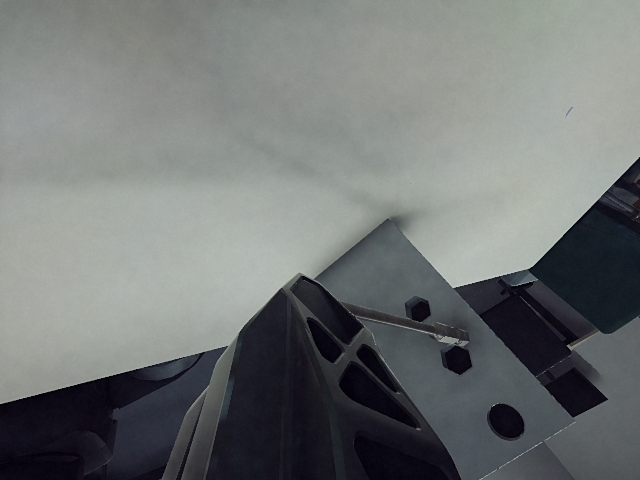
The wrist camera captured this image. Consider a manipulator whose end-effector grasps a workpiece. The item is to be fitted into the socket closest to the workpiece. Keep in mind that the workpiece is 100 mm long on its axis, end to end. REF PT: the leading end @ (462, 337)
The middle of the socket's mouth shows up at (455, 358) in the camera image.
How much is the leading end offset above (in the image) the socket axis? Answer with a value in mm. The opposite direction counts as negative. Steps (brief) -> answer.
Leading end at (462, 337), socket at (455, 358)
Gap along the axis ≈ 3.0 mm
Pushed straight in, it lands at (463, 338)
Its miss has a component of 18.8 px up in the image
Scale that way ≈ 2.47 px/mm
Offset = 18.8 / 2.47 = 7.6 mm
Answer: 7.6
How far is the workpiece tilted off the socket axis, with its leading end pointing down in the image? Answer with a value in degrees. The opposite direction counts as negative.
-2
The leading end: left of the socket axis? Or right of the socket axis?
right
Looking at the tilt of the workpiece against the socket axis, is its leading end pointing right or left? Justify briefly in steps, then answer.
Leading end at (462, 337)
50 mm back along its center line: (402, 323)
If it were straight, that would be at (438, 311)
The difference has a component of 38.4 px left
At about 3.27 px/mm, that's 38.4 / 3.27 = 11.7 mm
Its rear end leans asin(11.7 / 50) = 14° that way, so its leading end points right
Answer: right
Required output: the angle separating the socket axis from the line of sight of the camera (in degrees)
10
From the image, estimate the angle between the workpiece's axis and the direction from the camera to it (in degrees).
20
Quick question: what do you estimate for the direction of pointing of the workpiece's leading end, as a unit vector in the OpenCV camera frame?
[0.69, 0.31, 0.65]
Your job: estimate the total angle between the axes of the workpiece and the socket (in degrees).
14
